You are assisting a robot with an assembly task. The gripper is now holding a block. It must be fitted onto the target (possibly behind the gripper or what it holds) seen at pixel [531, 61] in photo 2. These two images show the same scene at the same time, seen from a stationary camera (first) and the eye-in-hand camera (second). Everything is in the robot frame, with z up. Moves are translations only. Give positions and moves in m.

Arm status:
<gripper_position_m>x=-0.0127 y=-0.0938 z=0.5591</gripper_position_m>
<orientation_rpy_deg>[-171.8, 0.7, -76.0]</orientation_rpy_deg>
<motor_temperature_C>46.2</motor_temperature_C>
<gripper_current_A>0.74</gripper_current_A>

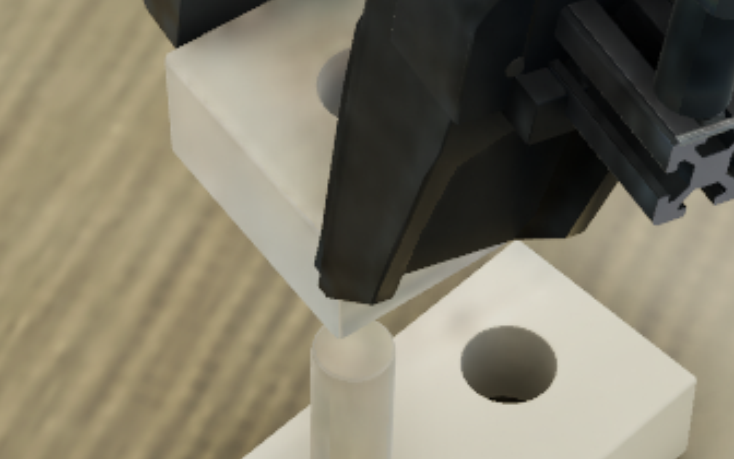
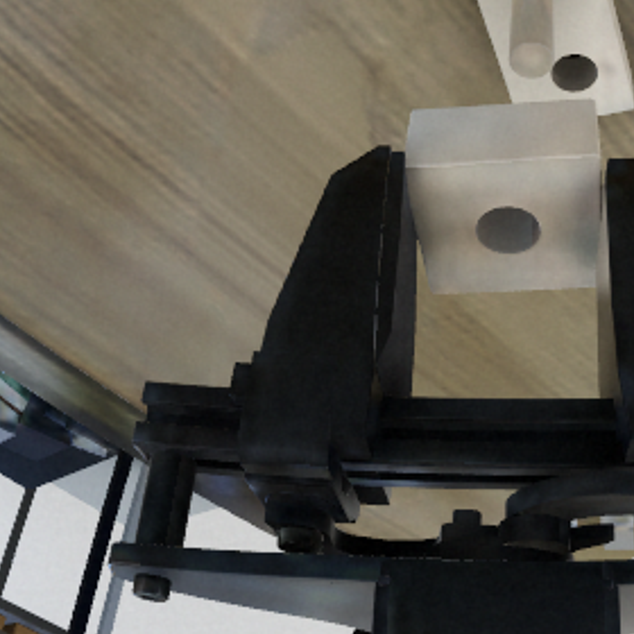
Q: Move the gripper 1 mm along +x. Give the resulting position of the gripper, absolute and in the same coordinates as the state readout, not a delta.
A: x=-0.0117 y=-0.0938 z=0.5591

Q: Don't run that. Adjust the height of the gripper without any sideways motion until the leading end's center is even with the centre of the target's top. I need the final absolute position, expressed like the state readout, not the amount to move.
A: x=-0.0127 y=-0.0938 z=0.5268
